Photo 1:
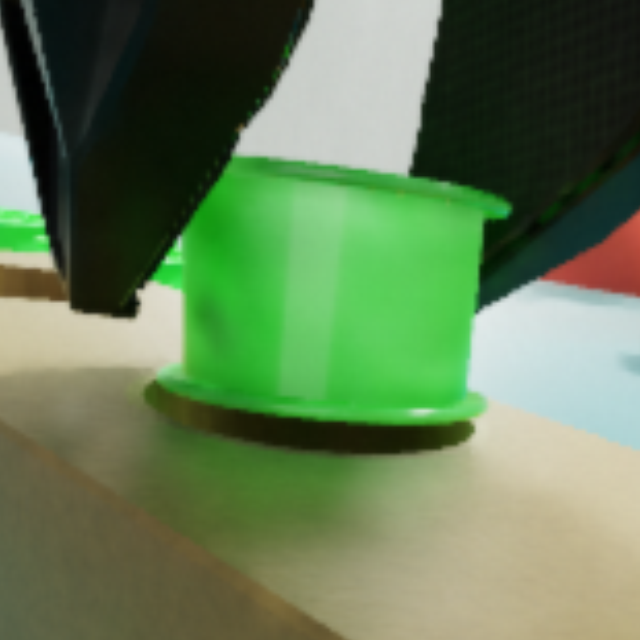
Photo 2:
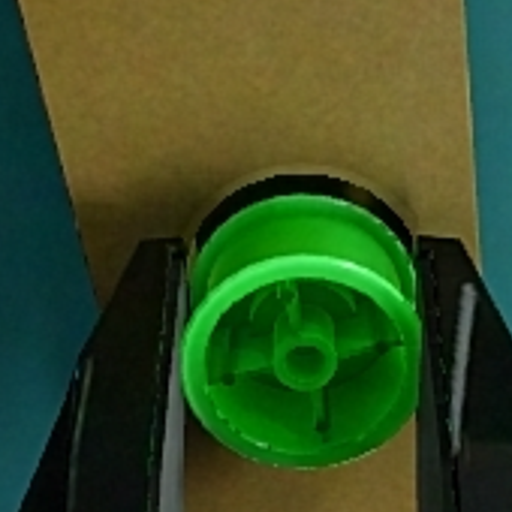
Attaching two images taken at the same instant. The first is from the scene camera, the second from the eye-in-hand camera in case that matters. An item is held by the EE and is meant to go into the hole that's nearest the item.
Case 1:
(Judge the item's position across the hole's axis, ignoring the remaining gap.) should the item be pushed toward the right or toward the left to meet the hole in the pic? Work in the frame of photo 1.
toward the left
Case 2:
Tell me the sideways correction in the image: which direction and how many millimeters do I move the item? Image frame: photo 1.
Left, 1.0 mm
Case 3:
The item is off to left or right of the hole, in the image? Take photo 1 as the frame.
Right
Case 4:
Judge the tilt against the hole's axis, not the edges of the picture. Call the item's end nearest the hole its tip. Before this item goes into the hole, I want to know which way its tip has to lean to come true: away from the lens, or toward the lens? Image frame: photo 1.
Away from the lens
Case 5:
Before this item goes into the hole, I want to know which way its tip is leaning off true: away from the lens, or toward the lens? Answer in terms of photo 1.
Toward the lens
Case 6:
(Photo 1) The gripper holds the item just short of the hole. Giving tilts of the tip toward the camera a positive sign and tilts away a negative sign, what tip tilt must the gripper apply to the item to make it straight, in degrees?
-5.1°
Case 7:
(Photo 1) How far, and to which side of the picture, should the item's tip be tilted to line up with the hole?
1.7° to the left
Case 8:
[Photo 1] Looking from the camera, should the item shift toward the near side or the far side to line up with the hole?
Far side
